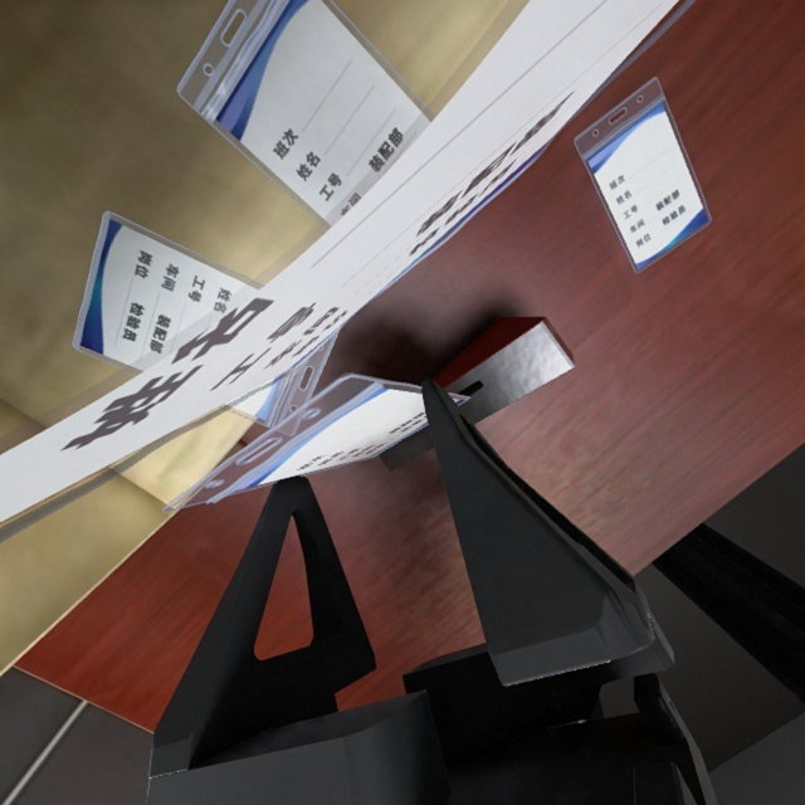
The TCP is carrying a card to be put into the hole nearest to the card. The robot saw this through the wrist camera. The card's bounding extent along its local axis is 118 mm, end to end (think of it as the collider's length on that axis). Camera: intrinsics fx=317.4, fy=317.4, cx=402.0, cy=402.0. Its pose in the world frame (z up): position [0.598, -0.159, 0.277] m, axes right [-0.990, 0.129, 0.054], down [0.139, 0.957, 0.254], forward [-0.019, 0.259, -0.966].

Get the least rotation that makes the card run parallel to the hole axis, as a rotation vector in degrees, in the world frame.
[-16, 3, 9]

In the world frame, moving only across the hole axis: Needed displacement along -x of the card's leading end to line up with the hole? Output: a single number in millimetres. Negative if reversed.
0

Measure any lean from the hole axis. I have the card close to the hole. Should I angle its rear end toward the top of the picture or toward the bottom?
Bottom

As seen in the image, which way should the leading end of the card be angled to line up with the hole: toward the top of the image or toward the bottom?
top
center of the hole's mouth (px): (433, 414)
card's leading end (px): (418, 429)
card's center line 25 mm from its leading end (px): (400, 432)
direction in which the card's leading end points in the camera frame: [0.41, 0.03, 0.91]
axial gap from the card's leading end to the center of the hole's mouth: 26 mm
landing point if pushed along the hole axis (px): (434, 414)
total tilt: 18.5°
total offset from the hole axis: 1 mm
